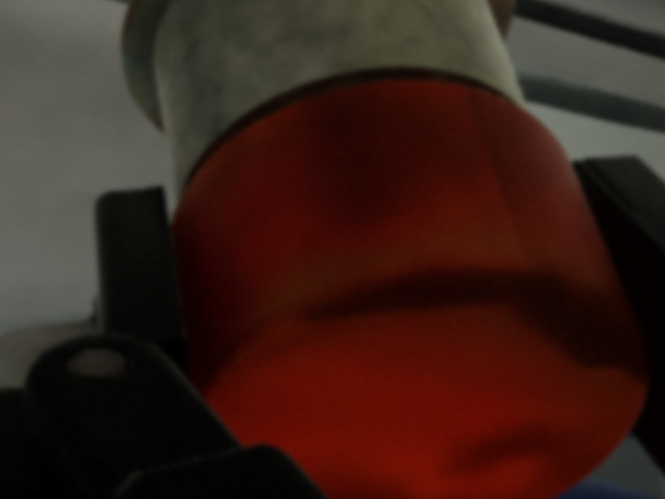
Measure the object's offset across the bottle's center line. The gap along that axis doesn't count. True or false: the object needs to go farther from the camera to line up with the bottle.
False
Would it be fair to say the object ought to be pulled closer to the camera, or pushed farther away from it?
pulled
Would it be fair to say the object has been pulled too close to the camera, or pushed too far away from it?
pushed
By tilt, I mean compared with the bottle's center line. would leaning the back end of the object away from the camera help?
yes
